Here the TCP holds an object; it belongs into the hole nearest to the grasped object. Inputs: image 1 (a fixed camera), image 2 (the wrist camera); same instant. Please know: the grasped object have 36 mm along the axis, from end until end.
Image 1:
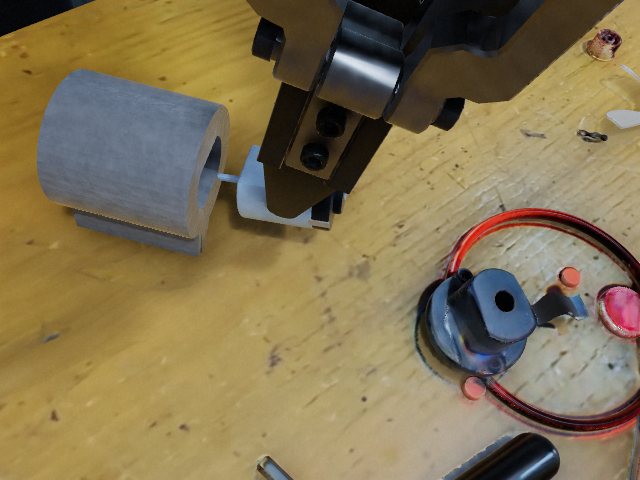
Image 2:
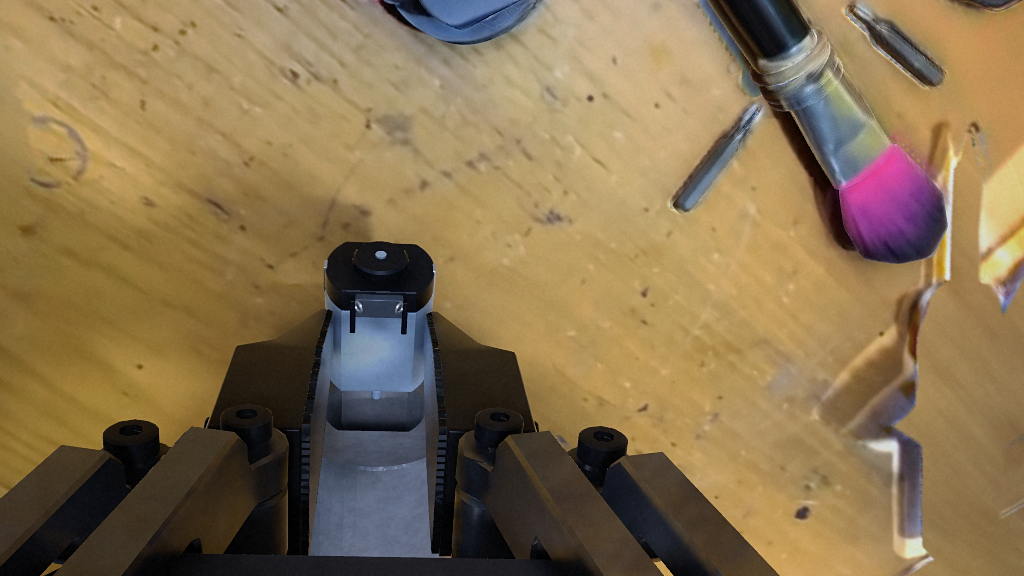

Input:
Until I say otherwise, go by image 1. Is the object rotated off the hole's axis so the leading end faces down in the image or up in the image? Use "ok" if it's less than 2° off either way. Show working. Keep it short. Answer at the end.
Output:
Leading end at x=217, y=176
30 mm back along its center line: x=323, y=193
If it were straight, that would be at x=322, y=203
The difference has a component of 10.1 px up in the image
At about 3.65 px/mm, that's 10.1 / 3.65 = 2.8 mm
Its tail end leans asin(2.8 / 30) = 5° that way, so its leading end points down in the image
=> Down

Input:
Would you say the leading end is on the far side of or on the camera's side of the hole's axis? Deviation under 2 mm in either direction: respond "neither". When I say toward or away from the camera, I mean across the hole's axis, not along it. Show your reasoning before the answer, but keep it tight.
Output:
Image 1: leading end at x=217, y=176, hole at x=209, y=172
Image 2: leading end at x=376, y=396, hole at x=374, y=407
Let g be the gap along the axis, d the offset away from image 1's camera, and s the offset downward in image 1
s ≈ 0.4 mm
In image 1 it looks 2.4 mm out along the axis: 0.98 g + 0.22 d = 2.4
In image 2 it looks 0.3 mm across the axis (right is positive): -0.58 d + 0.82 s = 0.3
Solving: g = 2.4 mm, d = 0.0 mm
=> neither

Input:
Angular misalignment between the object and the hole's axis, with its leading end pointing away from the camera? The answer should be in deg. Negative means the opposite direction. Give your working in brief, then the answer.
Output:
If it were straight, the object would be seen about 78° from end-on
It's seen about 72° from end-on
Its tail end leans 78 - 72 = 6° towards the camera, so its leading end points away from the camera
=> 6

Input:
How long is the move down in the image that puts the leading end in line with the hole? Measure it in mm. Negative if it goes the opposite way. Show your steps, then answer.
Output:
Leading end at x=217, y=176, hole at x=209, y=172
Gap along the axis ≈ 2.4 mm
Pushed straight in, it lands at x=209, y=174
Its miss has a component of 1.4 px down in the image
Scale that way ≈ 3.6 px/mm
Offset = 1.4 / 3.6 = 0.4 mm
=> -0.4

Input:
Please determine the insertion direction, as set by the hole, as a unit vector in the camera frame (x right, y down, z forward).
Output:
[-0.97, -0.25, 0.00]

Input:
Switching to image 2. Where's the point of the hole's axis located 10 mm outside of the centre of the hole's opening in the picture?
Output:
x=376, y=366

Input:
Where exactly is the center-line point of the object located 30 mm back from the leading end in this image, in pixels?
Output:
x=380, y=281

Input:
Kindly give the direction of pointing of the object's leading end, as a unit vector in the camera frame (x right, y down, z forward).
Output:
[-0.11, 0.78, 0.62]

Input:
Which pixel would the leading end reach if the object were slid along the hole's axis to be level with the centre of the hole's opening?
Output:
x=375, y=406
